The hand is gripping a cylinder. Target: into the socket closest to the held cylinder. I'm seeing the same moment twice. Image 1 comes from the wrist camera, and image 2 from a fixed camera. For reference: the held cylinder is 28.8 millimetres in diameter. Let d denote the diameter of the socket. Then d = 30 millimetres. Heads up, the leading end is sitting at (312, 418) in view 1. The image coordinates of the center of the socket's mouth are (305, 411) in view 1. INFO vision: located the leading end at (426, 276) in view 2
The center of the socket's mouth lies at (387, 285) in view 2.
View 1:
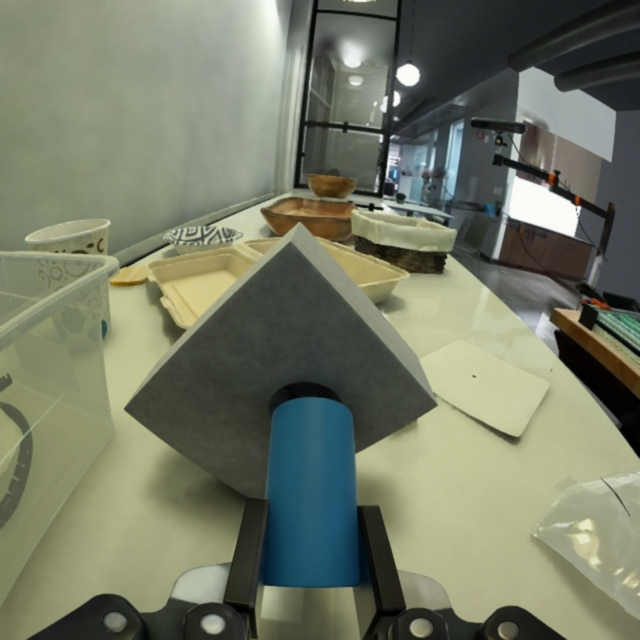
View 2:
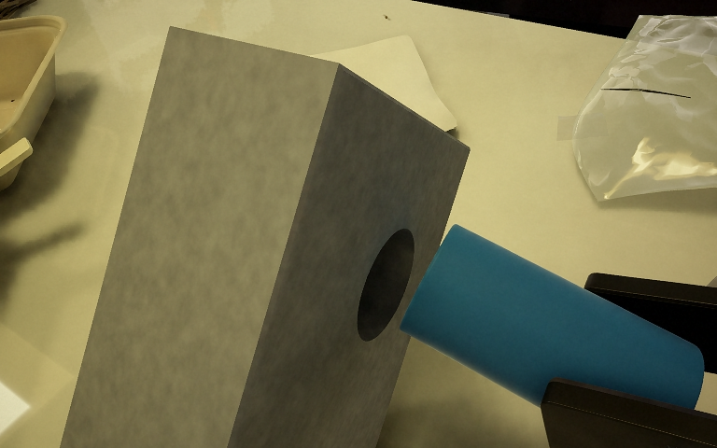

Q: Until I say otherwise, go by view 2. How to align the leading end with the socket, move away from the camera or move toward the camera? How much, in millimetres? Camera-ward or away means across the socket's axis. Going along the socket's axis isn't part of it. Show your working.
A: View 2: leading end at (426, 276), socket at (387, 285)
View 1: leading end at (312, 418), socket at (305, 411)
Let g be the gap along the axis, d the offset away from view 2's camera, and s the offset downward in view 2
s ≈ -5.5 mm
In view 2 it looks 7.9 mm out along the axis: 0.94 g + 0.33 d + 0.01 s = 7.9
In view 1 it looks 2.5 mm across the axis (right is positive): 0.59 d - 0.81 s = 2.5
Solving: g = 9.6 mm, d = -3.3 mm
Answer: away, 3.3 mm
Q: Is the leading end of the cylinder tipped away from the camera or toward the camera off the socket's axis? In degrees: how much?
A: toward, 14°
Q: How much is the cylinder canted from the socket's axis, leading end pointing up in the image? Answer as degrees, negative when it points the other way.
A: 7
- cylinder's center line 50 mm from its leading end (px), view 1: (311, 559)
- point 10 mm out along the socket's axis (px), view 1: (304, 429)
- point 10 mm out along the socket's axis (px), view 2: (423, 299)
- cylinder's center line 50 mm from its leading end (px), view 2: (625, 381)
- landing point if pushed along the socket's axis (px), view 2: (391, 262)
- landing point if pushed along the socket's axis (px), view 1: (313, 401)
